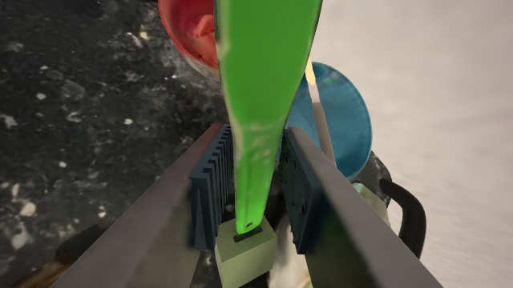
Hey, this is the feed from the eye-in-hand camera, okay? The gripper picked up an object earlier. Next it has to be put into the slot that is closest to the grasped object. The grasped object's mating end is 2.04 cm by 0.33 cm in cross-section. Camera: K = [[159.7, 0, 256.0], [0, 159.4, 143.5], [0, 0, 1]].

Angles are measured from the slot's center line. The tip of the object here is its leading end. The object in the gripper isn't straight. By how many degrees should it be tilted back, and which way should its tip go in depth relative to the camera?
14°, tip toward the camera

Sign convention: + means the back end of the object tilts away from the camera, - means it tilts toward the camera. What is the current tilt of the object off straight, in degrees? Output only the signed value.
-14

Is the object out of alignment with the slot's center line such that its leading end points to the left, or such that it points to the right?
left

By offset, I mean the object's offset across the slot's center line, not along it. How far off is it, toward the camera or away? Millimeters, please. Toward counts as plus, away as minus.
-2 mm

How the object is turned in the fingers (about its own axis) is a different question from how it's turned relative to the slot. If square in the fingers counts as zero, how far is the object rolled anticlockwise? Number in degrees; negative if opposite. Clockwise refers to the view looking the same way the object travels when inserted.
+29
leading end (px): [249, 228]
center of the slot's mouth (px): [248, 233]
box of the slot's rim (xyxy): [232, 225, 263, 243]
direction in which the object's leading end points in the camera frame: [-0.08, 0.76, 0.64]
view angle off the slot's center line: 34°
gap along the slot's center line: 0.3 cm
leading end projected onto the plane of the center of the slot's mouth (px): [248, 231]
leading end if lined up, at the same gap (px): [248, 231]
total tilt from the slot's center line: 14°
